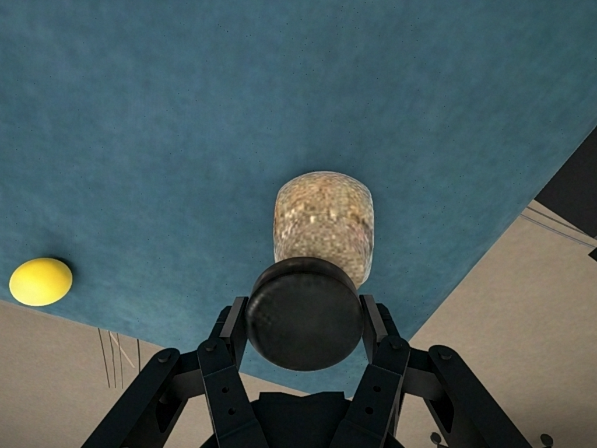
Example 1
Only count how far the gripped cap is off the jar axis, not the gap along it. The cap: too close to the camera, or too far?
Too far
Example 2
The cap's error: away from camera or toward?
Away from the camera.
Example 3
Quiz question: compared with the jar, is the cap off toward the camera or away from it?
Away from it
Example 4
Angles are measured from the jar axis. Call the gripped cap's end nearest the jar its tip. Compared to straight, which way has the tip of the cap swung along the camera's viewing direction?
Away from the camera
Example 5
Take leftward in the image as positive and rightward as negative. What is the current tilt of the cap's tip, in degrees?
3°
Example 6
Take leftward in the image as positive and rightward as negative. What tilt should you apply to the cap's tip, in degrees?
-3°
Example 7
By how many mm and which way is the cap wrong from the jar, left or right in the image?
10 mm left
